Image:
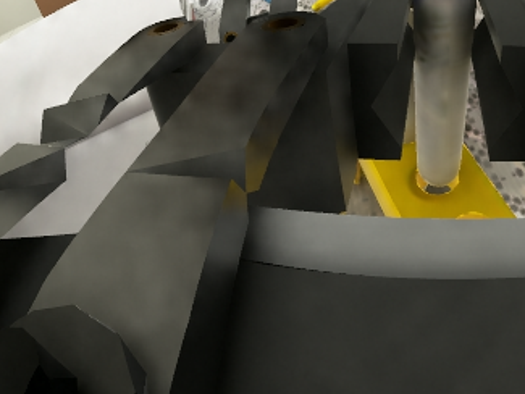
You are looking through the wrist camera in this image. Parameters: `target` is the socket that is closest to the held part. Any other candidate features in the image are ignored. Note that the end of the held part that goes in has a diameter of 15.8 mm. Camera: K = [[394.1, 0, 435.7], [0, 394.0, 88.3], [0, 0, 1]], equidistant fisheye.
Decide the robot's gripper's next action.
Swing the held part's top 6 degrees nearer to the camera, pivoting on its lower end. Then guide it straight in.
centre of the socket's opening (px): (437, 176)
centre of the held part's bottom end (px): (438, 174)
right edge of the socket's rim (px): (458, 176)
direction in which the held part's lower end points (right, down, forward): [-0.02, 0.78, 0.62]
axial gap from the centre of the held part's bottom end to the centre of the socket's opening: 0.1 cm
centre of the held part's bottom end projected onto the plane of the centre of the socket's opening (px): (438, 177)
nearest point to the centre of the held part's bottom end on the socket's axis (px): (437, 173)
